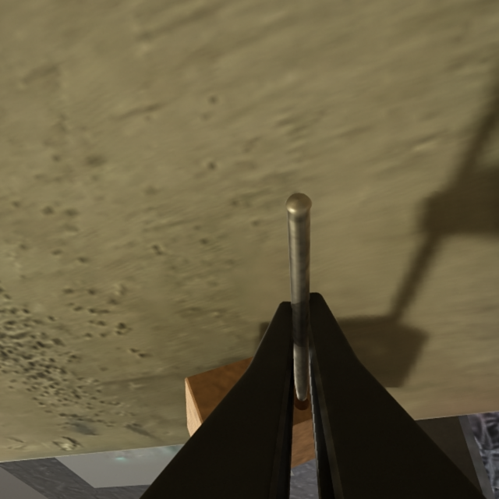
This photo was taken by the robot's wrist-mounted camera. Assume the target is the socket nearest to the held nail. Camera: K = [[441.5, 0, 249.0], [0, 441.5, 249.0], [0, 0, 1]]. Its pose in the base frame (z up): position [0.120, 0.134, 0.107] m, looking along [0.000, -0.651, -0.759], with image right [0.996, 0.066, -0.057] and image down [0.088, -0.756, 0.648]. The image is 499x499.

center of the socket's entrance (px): (301,402)
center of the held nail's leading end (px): (301,396)
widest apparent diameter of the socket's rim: 16 px
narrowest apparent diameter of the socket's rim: 14 px
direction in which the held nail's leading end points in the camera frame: [0.10, 0.65, 0.75]
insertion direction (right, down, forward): [-0.07, 0.76, 0.65]
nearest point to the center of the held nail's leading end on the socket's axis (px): (303,397)
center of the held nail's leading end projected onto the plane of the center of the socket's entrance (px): (300,402)
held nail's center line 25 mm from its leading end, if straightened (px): (313,354)

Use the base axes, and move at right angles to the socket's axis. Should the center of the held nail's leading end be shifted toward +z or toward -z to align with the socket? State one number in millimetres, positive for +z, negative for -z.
0

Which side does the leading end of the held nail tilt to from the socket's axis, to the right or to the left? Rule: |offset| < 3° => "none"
right

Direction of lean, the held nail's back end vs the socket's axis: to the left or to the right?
left

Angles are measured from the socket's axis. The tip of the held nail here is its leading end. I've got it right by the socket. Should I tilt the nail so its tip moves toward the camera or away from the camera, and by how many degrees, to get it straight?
Tip toward the camera, 11°

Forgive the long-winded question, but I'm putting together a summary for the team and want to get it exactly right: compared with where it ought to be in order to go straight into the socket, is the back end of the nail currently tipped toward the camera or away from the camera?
Toward

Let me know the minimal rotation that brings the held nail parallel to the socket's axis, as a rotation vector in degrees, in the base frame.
[-9, 0, -9]

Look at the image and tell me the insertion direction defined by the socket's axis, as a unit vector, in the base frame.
[0.00, -1.00, 0.00]

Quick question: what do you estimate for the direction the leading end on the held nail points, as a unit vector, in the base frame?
[0.15, -0.98, -0.16]
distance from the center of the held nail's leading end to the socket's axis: 0 mm
